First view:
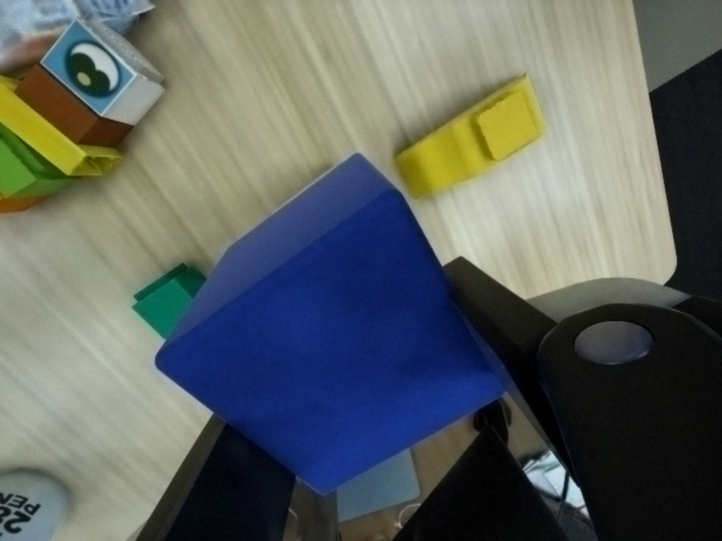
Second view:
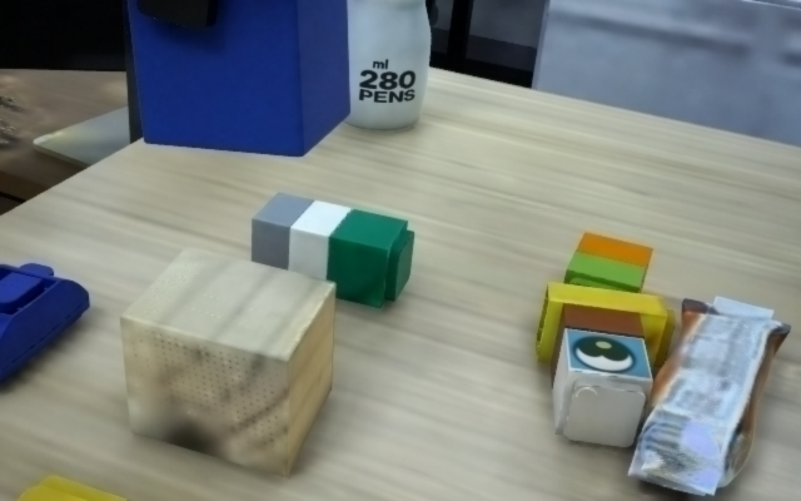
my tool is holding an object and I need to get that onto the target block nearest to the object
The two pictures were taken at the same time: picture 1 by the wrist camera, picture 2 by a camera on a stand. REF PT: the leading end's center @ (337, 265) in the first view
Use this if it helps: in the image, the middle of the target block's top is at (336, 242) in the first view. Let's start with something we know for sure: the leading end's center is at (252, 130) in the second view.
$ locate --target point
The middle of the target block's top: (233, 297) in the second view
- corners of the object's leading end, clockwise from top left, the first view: (220, 242), (359, 150), (436, 285), (320, 353)
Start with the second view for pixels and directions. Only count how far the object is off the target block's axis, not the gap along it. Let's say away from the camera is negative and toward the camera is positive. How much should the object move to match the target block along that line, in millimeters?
-4 mm
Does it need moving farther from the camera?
Yes.
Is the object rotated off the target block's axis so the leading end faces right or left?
right
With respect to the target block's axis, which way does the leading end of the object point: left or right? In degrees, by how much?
right, 5 degrees
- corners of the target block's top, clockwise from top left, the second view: (111, 314), (188, 244), (344, 282), (287, 361)
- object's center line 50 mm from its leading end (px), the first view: (352, 371)
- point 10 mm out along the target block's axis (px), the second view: (233, 273)
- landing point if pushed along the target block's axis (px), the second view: (249, 303)
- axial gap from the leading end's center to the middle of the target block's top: 65 mm
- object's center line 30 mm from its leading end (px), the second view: (246, 35)
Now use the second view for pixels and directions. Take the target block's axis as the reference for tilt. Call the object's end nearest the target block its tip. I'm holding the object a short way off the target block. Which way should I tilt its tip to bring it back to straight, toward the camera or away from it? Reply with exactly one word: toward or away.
away
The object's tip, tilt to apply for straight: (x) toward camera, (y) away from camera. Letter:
y
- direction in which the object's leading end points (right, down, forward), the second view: [0.00, 0.92, 0.40]
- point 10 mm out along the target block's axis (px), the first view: (337, 246)
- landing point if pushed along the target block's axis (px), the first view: (330, 231)
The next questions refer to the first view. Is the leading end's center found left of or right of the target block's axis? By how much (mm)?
left, 3 mm
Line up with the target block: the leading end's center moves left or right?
right
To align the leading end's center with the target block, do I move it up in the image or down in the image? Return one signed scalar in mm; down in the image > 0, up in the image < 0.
6
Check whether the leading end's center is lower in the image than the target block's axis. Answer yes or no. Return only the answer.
no
